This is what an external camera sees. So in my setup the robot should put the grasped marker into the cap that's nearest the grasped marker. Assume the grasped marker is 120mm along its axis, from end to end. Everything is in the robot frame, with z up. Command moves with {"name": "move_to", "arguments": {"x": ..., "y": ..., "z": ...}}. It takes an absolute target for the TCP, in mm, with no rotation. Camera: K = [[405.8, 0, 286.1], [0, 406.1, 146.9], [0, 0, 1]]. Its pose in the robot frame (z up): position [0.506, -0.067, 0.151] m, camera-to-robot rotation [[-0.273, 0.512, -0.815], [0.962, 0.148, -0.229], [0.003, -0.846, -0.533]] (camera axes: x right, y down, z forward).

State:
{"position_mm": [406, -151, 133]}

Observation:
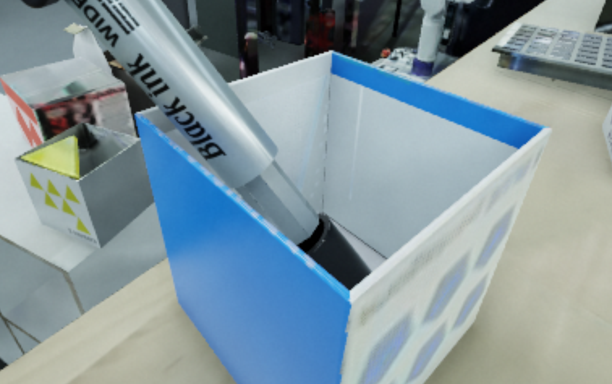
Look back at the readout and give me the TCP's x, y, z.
[406, -151, 133]
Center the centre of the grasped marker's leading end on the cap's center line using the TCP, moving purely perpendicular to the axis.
{"name": "move_to", "arguments": {"x": 408, "y": -151, "z": 133}}
